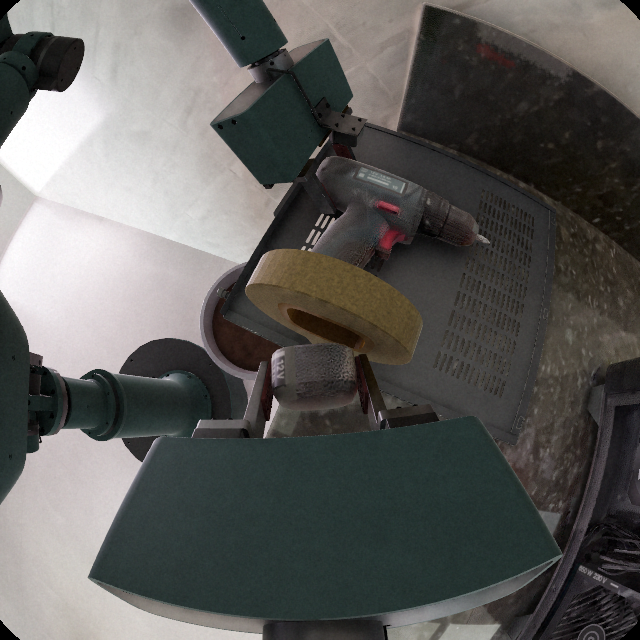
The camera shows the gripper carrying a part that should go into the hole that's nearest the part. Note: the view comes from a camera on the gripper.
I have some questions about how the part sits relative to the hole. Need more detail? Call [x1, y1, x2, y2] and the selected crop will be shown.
[220, 260, 400, 440]
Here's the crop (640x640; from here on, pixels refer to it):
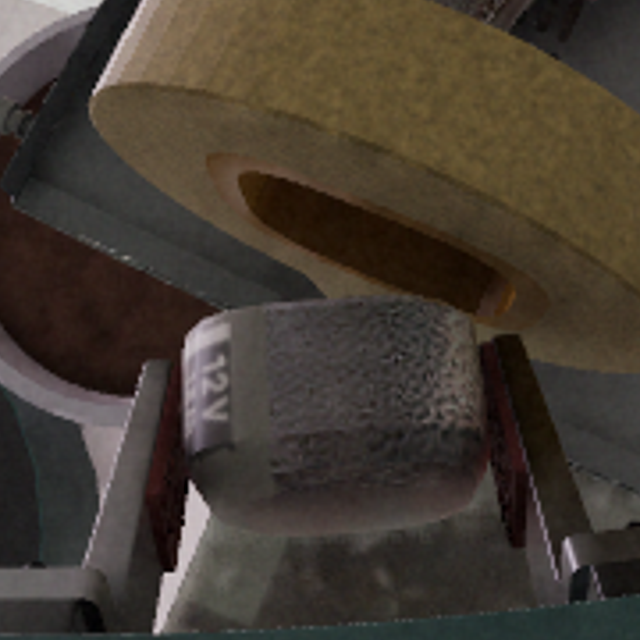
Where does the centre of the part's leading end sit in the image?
x=331, y=352
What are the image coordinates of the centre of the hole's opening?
x=374, y=249
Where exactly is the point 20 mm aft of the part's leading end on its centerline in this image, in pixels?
x=338, y=454
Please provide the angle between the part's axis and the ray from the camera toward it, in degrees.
67°
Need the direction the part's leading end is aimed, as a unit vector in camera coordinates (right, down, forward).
[-0.07, -0.86, 0.50]
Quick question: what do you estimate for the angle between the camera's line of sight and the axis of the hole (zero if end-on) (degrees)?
78°
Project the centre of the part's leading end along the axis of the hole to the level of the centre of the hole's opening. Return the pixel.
x=376, y=250
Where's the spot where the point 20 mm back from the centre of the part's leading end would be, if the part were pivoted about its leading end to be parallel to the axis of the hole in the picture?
x=288, y=450
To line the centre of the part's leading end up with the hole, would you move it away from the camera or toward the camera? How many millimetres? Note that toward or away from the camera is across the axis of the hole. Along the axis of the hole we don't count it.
Can't tell exactly from this view: somewhere between 12.0 mm toward and 2.0 mm away. I'd look again from closer, or from another side.
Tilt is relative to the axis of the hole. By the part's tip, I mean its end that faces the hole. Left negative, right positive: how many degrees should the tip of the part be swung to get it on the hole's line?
25°
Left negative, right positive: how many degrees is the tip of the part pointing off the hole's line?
-25°
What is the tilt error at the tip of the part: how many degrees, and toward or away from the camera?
19° away from the camera
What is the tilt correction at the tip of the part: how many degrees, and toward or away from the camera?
19° toward the camera
